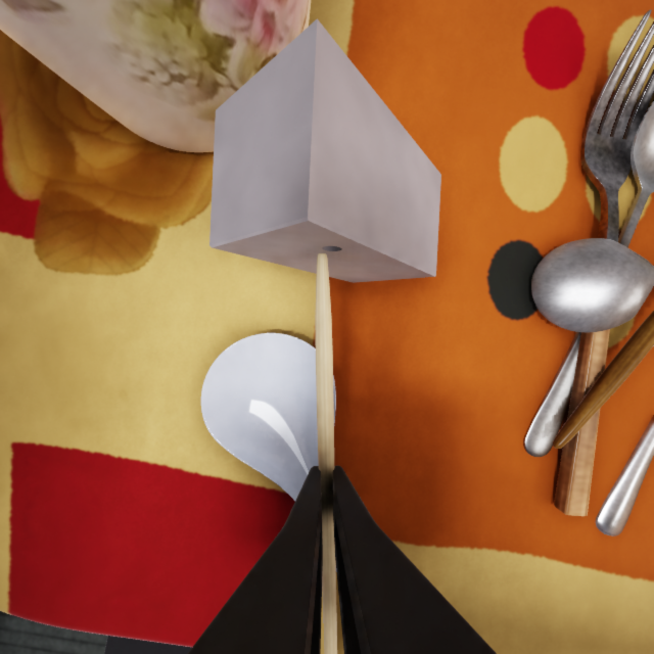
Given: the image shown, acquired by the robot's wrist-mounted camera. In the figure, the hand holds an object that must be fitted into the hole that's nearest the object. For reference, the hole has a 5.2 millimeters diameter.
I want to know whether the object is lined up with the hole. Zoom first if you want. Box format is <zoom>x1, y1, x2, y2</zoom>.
<zoom>250, 230, 380, 360</zoom>
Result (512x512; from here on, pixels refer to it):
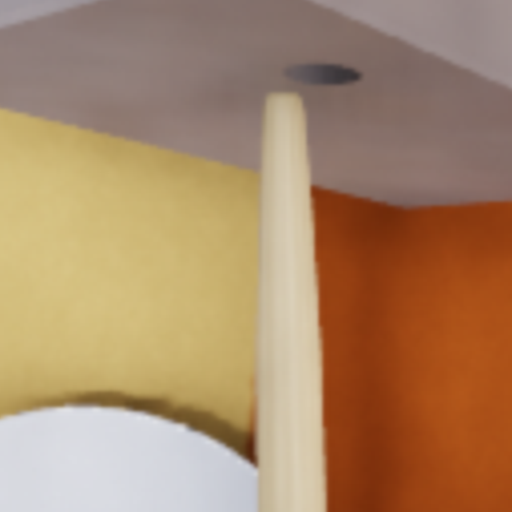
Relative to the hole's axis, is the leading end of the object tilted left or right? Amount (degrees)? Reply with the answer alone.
Left, 4°
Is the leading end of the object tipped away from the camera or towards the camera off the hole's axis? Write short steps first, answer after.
If it were straight, the object would be seen about 76° from end-on
It's seen about 91° from end-on
Its tail end leans 91 - 76 = 15° away from the camera, so its leading end points towards the camera
So: Towards
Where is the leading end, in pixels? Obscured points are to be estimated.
[282, 92]
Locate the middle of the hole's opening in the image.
[322, 74]
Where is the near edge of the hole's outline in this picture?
[323, 63]
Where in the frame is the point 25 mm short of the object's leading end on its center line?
[290, 442]
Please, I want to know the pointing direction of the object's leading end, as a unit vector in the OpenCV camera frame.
[-0.02, -0.96, -0.27]
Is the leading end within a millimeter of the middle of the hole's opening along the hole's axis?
Yes
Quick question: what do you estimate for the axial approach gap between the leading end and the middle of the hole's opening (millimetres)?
0.8 mm
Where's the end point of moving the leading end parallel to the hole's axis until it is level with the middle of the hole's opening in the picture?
[283, 81]
